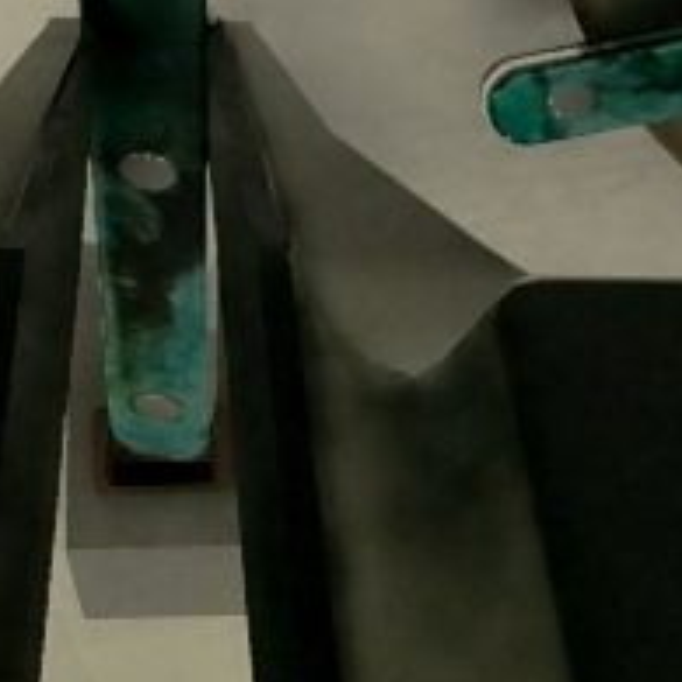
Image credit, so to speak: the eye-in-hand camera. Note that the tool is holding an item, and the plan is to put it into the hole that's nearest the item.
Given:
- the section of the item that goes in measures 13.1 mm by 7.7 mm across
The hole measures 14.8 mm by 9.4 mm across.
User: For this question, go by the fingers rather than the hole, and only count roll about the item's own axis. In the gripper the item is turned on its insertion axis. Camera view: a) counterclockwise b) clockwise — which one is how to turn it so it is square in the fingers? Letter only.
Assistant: a

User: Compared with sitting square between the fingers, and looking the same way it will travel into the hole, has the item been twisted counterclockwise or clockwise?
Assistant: clockwise

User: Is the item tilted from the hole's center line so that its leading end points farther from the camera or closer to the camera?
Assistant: closer

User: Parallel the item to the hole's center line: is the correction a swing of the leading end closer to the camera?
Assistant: no

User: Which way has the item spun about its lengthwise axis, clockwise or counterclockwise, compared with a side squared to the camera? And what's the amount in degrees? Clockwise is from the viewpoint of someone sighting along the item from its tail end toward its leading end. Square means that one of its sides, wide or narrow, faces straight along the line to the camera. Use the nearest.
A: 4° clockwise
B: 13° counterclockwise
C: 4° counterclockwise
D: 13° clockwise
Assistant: D

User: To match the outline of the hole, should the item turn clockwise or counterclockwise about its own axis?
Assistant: counterclockwise

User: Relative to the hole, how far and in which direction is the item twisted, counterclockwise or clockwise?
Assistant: It's twisted 13° clockwise.

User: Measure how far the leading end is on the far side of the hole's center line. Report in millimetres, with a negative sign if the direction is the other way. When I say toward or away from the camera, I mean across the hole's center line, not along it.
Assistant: +1.8
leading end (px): [164, 432]
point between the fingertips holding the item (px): [151, 12]
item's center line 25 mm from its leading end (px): [160, 326]
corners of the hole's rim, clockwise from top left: [105, 414], [214, 411], [218, 484], [105, 486]
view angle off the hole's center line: 16°
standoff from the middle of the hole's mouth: 0.9 mm
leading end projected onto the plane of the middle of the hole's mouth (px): [164, 434]
